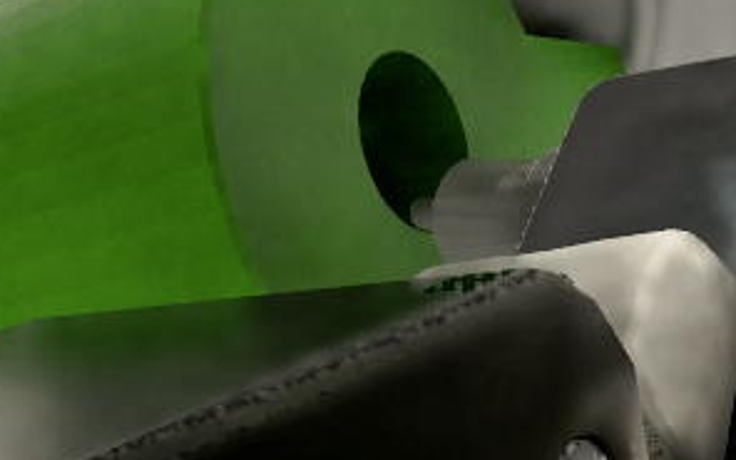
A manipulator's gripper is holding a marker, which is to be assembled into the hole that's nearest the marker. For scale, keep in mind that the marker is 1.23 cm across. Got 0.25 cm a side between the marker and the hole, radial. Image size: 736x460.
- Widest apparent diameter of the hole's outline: 186 px
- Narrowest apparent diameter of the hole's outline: 103 px
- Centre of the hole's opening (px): [416, 141]
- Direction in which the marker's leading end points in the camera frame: [-0.73, -0.07, 0.68]
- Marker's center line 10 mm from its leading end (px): [502, 218]
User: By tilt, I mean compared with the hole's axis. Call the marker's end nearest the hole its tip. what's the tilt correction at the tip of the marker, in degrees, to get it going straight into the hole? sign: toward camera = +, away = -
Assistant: +11°
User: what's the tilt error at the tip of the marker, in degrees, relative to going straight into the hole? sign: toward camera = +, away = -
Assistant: -11°
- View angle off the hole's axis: 56°
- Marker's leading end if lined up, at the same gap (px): [445, 133]
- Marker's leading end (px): [414, 213]
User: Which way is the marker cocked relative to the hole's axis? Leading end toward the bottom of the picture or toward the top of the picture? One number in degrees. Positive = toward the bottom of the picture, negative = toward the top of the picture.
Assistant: -11
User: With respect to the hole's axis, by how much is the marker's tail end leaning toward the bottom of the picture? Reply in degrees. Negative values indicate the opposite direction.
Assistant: 11
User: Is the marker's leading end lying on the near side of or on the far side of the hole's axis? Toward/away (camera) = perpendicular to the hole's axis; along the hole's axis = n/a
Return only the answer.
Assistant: Near side
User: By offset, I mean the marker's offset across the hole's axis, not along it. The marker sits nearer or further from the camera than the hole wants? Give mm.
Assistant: Nearer, 8 mm.
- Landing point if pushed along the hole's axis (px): [384, 220]
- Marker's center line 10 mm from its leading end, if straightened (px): [510, 190]
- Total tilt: 16°
